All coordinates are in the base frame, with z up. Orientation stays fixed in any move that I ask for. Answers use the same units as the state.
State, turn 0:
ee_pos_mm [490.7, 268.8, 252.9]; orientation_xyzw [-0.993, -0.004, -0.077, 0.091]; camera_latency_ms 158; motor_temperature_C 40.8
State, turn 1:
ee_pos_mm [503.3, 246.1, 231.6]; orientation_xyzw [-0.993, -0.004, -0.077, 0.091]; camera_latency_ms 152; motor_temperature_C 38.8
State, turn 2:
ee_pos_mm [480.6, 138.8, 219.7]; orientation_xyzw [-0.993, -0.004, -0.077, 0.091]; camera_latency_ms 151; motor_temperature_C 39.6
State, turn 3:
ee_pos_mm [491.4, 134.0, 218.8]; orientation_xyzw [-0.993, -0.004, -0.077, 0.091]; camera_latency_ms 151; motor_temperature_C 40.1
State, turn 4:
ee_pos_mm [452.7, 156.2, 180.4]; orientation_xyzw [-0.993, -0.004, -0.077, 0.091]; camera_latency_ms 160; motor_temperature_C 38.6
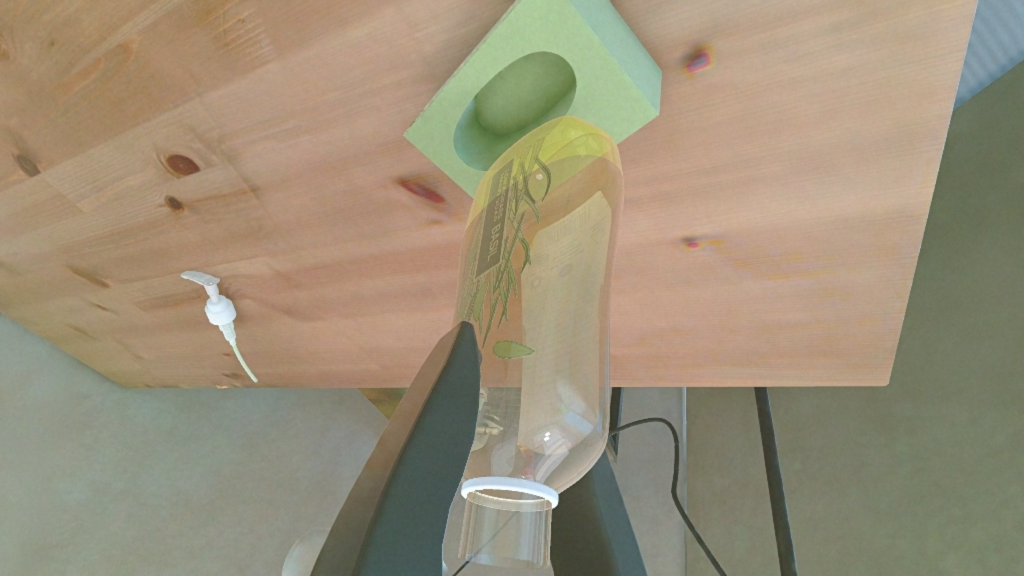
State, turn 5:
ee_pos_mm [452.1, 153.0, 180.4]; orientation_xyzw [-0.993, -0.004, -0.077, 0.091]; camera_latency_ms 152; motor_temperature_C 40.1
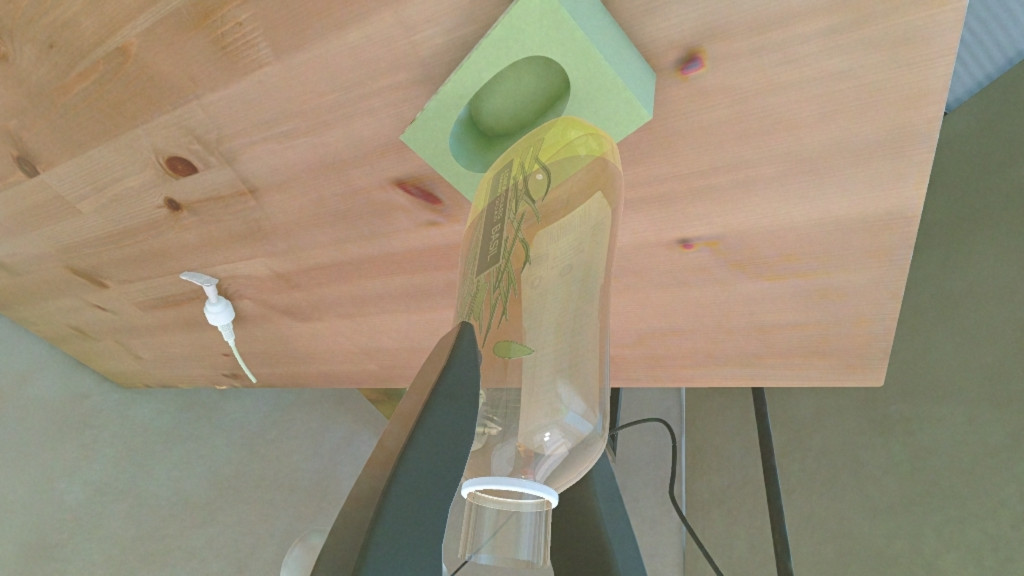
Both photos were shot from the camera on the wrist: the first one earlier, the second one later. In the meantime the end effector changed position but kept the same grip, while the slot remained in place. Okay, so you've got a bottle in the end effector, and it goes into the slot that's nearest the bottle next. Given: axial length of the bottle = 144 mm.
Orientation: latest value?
[-0.993, -0.004, -0.077, 0.091]

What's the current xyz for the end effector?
[452.1, 153.0, 180.4]

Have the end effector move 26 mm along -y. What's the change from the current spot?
[0.0, -26.0, 0.0]
